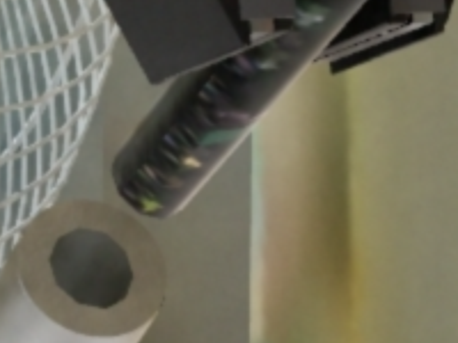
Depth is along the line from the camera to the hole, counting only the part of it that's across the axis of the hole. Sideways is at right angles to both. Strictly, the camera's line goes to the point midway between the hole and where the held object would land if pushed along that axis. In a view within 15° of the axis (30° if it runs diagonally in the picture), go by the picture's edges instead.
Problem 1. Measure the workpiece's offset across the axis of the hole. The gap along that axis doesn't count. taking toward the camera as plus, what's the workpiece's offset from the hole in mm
-0.6 mm

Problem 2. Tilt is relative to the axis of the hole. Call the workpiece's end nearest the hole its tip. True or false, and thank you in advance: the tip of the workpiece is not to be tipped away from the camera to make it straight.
True

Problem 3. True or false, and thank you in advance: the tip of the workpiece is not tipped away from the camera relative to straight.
False

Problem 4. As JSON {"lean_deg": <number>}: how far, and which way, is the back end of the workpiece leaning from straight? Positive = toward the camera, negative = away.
{"lean_deg": 5}

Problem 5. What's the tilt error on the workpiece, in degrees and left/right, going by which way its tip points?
4° left

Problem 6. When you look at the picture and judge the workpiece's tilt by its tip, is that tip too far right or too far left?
The tip is too far left.
